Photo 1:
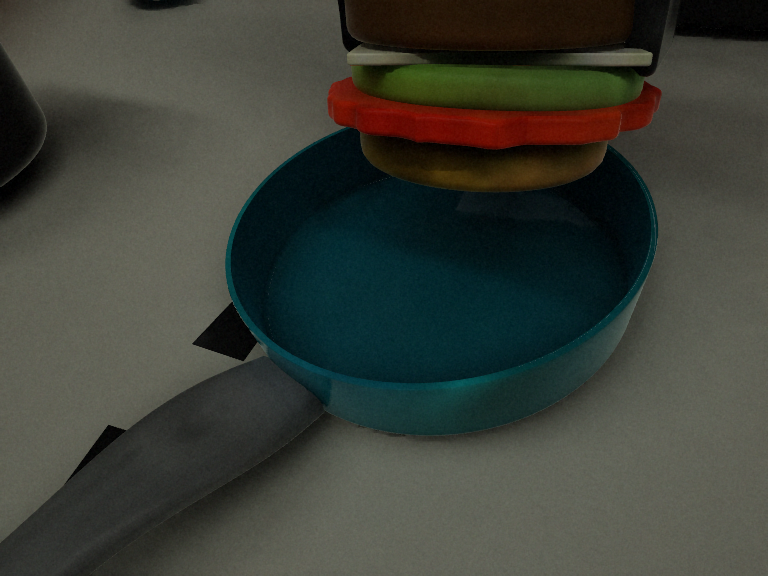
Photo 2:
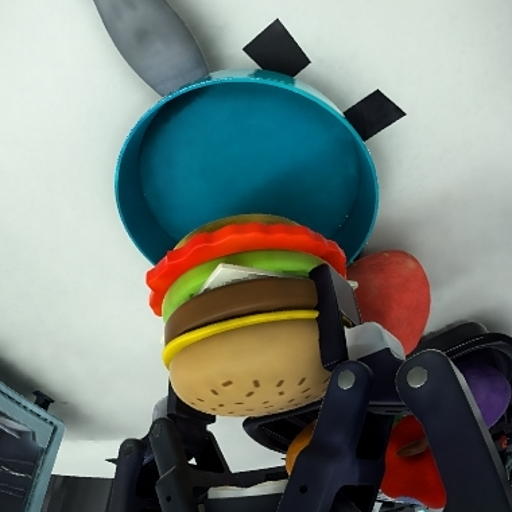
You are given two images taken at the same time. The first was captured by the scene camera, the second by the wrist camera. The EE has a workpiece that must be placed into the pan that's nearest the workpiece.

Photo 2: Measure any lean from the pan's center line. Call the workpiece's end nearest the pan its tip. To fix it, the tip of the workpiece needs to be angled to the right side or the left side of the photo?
It needs to be angled to the right side.
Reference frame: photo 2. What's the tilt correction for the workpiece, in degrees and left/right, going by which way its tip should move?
14° right
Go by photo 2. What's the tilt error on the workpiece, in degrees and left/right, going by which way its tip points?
14° left
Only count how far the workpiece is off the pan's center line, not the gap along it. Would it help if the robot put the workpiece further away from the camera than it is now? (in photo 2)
No
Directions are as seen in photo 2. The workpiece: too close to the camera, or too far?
Too far
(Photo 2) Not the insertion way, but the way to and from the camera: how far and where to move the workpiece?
15.6 mm closer to the camera
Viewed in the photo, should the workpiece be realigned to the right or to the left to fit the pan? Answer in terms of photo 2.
Left
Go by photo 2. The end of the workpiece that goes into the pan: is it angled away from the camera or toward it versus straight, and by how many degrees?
Toward the camera, 12°
